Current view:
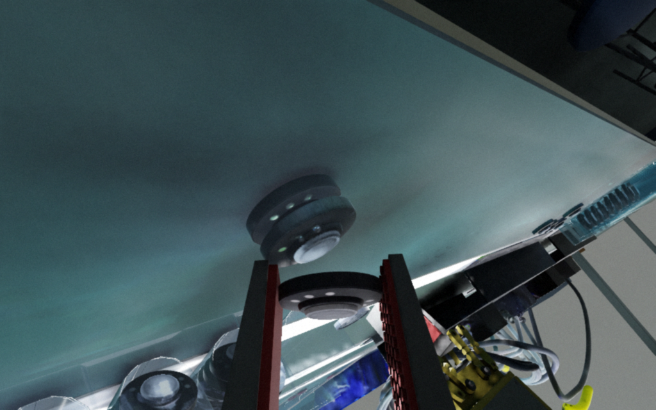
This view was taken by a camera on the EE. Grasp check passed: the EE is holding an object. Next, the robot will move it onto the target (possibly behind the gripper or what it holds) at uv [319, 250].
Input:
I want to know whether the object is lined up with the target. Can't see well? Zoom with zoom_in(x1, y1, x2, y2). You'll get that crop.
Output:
zoom_in(240, 230, 420, 410)
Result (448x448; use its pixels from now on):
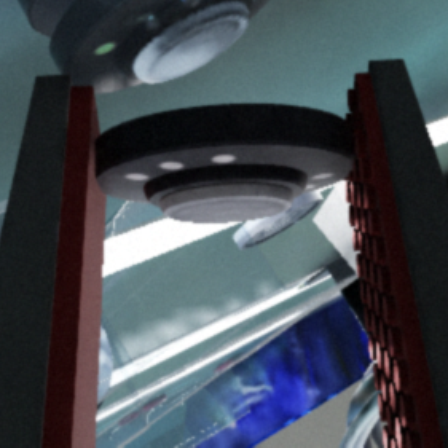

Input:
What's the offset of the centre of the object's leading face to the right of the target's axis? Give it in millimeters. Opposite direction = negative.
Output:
-3.2

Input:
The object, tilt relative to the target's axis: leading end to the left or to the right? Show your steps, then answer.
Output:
Leading end at [222, 140]
10 mm back along its center line: [227, 213]
If it were straight, that would be at [259, 203]
The difference has a component of 32.4 px to the left
At about 7.46 px/mm, that's 32.4 / 7.46 = 4.3 mm
Its tail end leans asin(4.3 / 10) = 25° that way, so its leading end points to the right
Final answer: Right

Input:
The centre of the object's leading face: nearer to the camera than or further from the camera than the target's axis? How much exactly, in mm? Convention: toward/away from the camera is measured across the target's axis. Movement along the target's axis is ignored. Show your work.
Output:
Leading end at [222, 140], target at [196, 50]
Gap along the axis ≈ 11.9 mm
Pushed straight on, it lands at [181, 69]
Its miss has a component of 8.6 px further from the camera
Scale that way ≈ 2.12 px/mm
Offset = 8.6 / 2.12 = 4.1 mm
Final answer: 4.1 mm further

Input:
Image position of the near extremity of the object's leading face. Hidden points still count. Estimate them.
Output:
[204, 104]
